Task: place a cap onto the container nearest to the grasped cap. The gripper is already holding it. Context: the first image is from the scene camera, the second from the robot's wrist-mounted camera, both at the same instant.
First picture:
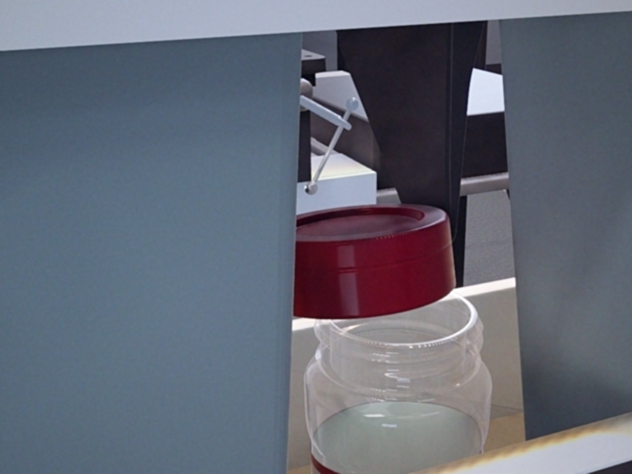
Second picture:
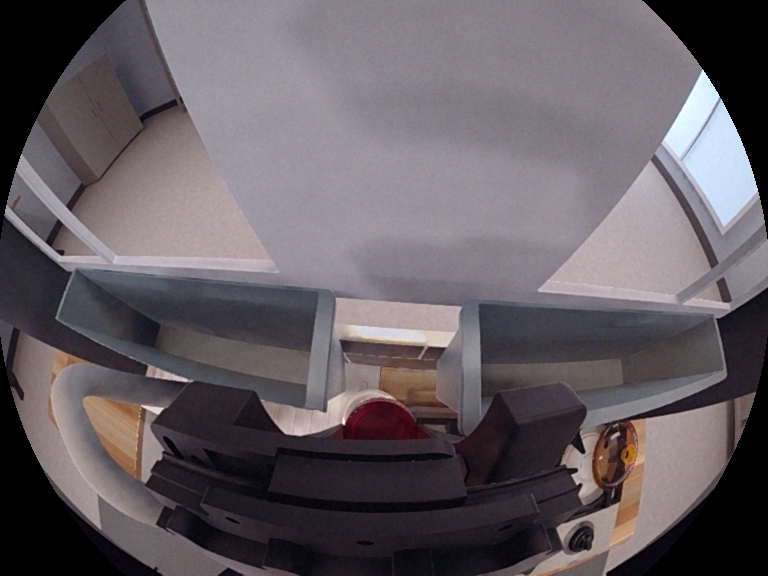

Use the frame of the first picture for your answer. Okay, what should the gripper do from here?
Tilt the cap's rear end 5 degrees right and 8 degrees closer to the camera, pivoting on its leading end. Move the cap 9.1 mm right and 2.0 mm closer to the camera. Then push it straight on.

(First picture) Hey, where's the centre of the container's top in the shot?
(398, 310)

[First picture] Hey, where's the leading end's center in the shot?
(360, 290)

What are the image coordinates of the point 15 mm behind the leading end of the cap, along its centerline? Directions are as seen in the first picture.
(354, 228)

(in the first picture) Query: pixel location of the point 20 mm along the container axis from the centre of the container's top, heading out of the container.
(400, 230)

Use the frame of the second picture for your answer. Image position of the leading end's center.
(380, 430)

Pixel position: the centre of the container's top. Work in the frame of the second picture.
(370, 420)

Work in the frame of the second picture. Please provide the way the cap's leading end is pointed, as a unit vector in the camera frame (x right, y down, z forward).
[0.00, 0.29, 0.96]

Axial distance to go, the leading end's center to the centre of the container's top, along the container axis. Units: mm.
4.1 mm

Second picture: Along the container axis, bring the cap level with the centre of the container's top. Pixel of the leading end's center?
(380, 430)

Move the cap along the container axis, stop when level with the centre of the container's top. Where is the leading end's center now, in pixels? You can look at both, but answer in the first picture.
(360, 306)

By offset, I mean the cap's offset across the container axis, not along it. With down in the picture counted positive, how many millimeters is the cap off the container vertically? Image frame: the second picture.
6.4 mm

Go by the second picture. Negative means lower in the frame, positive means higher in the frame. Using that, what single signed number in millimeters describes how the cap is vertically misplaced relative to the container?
-6.4 mm
